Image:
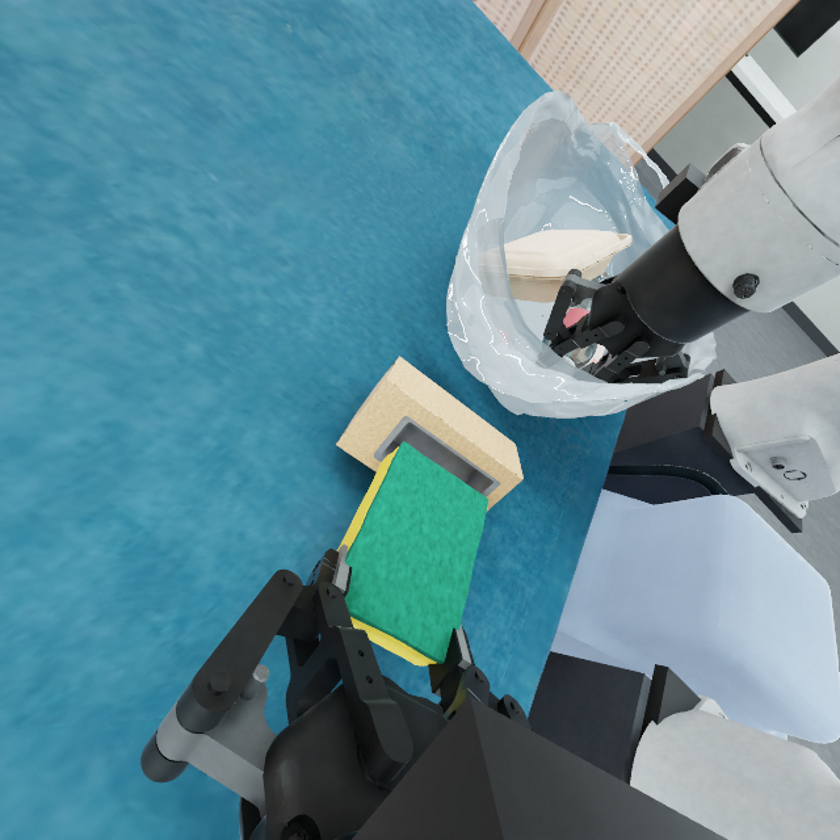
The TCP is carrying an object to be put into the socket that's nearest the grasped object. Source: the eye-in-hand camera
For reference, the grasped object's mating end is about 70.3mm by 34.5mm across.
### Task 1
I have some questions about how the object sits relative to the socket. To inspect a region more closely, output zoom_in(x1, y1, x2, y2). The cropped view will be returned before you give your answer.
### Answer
zoom_in(280, 300, 630, 650)
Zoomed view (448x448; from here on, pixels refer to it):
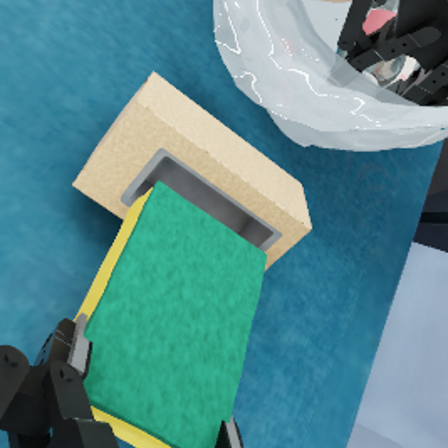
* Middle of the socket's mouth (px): (200, 217)
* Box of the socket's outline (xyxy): [126, 154, 274, 273]
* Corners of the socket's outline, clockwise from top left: (166, 154), (274, 232), (230, 273), (126, 201)
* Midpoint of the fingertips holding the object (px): (142, 375)
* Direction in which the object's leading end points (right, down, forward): [0.32, -0.67, 0.67]
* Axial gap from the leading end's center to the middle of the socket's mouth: 8 mm
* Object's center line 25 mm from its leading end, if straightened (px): (193, 258)
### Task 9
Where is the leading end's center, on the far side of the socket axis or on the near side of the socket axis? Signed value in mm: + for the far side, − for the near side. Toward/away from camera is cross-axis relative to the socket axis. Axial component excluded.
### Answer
+2
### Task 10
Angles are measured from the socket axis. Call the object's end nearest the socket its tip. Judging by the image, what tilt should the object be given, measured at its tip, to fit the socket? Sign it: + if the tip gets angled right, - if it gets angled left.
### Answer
-10°
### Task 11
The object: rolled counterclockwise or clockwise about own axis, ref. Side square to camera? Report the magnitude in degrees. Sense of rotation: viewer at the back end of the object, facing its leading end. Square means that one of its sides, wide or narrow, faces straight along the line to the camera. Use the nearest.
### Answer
Clockwise, 22°
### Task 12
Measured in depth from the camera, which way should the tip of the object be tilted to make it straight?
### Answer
Away from the camera
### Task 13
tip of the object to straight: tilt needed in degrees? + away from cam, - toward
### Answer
+20°
